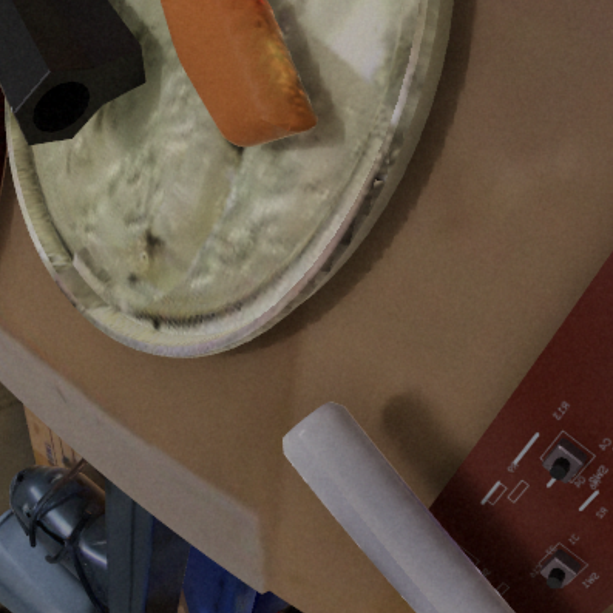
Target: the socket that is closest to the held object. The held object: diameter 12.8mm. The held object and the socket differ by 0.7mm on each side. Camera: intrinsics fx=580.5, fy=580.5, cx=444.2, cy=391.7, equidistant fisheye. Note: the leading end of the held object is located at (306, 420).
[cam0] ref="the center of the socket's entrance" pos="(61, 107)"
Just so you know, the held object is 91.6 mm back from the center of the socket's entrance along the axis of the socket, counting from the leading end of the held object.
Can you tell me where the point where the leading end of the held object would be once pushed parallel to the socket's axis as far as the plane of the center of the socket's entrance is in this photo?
(75, 81)
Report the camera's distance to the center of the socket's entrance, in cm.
14.4 cm
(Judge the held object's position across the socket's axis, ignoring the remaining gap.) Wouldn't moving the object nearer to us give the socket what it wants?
No
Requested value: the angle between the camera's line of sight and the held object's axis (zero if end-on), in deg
85
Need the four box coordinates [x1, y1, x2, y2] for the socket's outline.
[33, 81, 89, 132]
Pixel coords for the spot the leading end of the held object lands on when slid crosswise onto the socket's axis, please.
(282, 442)
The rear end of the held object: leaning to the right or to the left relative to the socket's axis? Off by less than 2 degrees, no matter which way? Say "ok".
ok
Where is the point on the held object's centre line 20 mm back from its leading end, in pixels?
(381, 513)
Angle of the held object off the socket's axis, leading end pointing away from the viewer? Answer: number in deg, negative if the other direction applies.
-1
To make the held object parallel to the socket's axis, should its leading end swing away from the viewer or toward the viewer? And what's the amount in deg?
1 degree away
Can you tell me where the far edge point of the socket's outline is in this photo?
(72, 124)
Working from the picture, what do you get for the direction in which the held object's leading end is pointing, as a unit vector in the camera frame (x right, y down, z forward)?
[-0.62, -0.78, -0.01]
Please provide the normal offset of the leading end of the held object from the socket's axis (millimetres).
7.3
